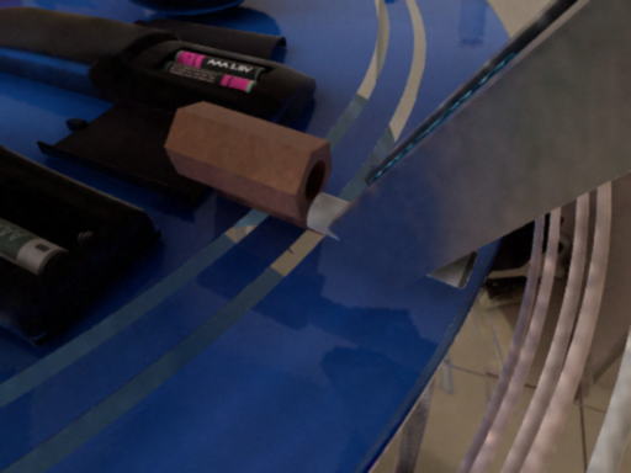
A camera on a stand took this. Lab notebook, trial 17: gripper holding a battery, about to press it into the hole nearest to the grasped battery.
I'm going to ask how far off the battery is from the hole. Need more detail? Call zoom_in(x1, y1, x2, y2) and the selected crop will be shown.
zoom_in(230, 140, 380, 290)
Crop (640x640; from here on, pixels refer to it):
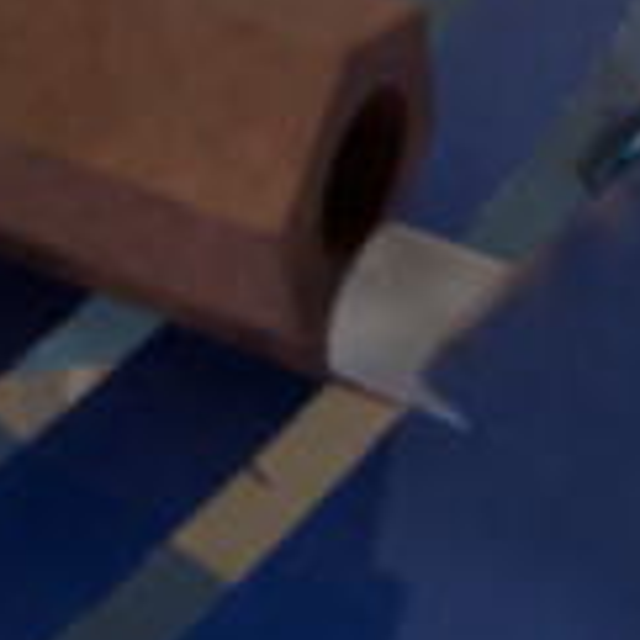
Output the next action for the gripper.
Move the battery 7.4 mm up in the image and 0.6 mm away from the camera. Then slide it straight in.
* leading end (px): (348, 292)
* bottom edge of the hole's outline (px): (332, 262)
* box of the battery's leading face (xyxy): [310, 217, 384, 366]
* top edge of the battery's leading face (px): (376, 217)
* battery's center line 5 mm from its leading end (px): (418, 319)
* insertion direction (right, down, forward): [-0.89, -0.35, 0.31]
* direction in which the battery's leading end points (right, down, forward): [-0.89, -0.36, 0.29]
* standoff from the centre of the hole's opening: 1.9 mm
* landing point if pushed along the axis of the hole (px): (322, 282)
